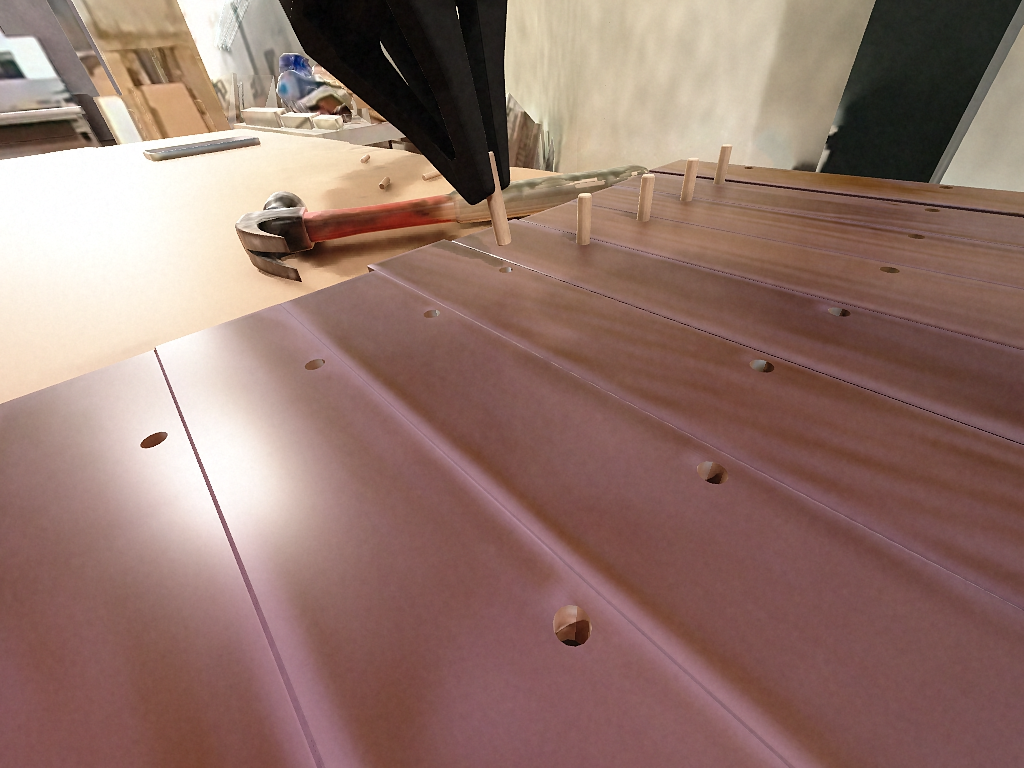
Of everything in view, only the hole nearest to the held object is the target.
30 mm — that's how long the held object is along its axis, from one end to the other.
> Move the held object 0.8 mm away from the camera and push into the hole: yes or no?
No. Tilt the held object's rear end 7° right and 2° towards the camera, pivoting on its leading end. Then make that move, and slide it straight in.
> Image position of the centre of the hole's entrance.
(505, 269)
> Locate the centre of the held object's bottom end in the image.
(504, 243)
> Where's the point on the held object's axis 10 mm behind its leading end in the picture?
(498, 215)
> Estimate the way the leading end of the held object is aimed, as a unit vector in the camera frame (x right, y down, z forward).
[0.20, 0.79, 0.58]
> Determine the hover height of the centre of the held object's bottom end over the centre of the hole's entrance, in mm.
10.5
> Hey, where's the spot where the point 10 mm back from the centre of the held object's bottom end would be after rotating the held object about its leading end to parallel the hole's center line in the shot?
(502, 215)
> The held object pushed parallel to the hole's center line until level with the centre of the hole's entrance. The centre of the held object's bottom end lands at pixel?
(506, 270)
